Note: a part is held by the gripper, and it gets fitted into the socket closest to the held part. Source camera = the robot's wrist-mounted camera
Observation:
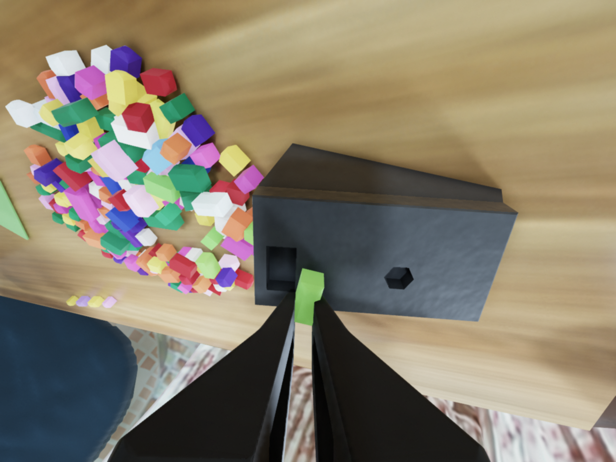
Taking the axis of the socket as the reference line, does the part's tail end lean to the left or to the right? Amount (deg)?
0°

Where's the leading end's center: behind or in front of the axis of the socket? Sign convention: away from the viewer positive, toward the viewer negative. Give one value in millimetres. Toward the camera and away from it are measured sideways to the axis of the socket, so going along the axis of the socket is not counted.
4.9

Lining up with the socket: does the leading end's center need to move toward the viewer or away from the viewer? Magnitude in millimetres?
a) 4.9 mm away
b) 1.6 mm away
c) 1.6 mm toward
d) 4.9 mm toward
d

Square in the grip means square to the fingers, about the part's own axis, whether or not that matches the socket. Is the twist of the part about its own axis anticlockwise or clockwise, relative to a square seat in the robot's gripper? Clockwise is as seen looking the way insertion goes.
Clockwise

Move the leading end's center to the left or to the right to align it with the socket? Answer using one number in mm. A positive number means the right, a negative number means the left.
-10.9

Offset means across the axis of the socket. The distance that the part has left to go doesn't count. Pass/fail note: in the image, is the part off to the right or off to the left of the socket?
Off to the right

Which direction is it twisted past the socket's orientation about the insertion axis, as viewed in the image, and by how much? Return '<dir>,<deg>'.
clockwise,11

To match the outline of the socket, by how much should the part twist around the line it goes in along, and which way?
Anticlockwise, 11°.

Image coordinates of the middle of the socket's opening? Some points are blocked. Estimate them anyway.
[280, 269]

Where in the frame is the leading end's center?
[307, 289]

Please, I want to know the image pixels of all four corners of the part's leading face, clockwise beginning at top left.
[302, 268], [323, 273], [312, 309], [292, 304]

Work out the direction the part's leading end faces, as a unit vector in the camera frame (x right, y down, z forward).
[0.04, -0.36, 0.93]

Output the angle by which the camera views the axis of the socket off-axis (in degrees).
33°

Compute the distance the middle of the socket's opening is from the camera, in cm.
11.7 cm

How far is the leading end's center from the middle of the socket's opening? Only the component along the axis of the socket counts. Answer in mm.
2.8 mm

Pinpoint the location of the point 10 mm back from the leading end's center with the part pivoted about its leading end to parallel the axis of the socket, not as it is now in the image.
[306, 307]
